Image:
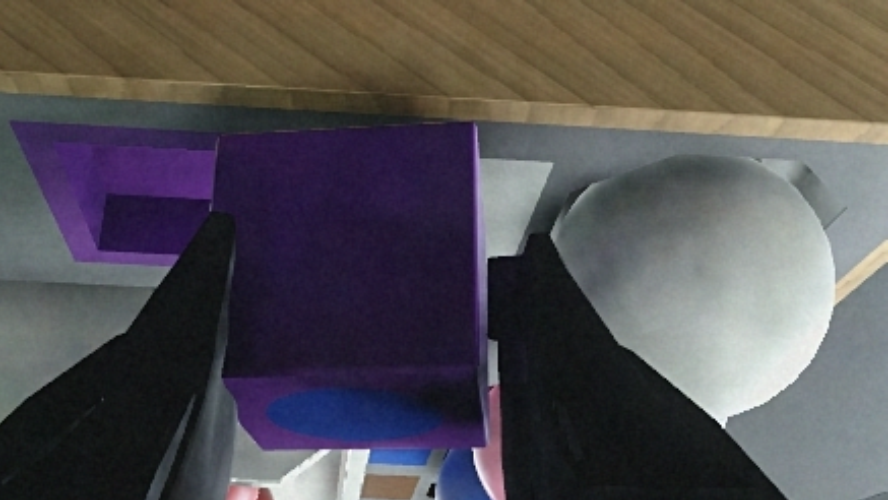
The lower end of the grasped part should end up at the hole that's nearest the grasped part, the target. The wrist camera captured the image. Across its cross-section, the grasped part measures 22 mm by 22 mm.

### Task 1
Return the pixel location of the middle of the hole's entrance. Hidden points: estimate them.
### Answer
(190, 207)
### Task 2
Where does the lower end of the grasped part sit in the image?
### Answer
(362, 188)
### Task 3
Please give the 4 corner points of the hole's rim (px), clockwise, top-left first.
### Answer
(52, 140), (306, 157), (302, 262), (94, 249)
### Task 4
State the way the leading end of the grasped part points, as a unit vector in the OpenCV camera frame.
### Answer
[0.03, -0.91, 0.40]
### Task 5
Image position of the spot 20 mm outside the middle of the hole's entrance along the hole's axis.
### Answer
(171, 376)
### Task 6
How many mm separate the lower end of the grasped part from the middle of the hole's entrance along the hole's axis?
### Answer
7.2 mm
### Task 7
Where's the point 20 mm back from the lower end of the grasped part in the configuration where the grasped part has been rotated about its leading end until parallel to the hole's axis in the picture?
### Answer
(354, 393)
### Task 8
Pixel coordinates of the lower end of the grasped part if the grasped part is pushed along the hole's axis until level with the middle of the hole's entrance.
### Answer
(365, 123)
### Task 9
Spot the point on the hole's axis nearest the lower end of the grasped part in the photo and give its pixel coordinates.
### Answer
(183, 265)
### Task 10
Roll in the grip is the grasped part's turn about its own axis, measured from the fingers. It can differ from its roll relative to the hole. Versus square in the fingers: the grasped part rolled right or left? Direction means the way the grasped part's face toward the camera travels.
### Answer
Left
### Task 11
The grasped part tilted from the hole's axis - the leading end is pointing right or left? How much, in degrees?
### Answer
0 degrees
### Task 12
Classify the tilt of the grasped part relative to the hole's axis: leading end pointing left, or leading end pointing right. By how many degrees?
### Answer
0 degrees
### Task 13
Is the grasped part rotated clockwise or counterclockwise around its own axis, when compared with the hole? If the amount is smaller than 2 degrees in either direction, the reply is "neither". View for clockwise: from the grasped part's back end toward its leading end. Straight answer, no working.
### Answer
Counterclockwise
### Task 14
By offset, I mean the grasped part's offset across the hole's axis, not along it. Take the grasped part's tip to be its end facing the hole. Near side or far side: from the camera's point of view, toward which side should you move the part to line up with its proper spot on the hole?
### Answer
Far side
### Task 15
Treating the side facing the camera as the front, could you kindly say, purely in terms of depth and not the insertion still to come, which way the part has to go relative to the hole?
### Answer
Toward the back
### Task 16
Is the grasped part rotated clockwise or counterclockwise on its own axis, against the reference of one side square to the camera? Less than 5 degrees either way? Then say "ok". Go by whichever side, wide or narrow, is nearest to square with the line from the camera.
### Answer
Counterclockwise
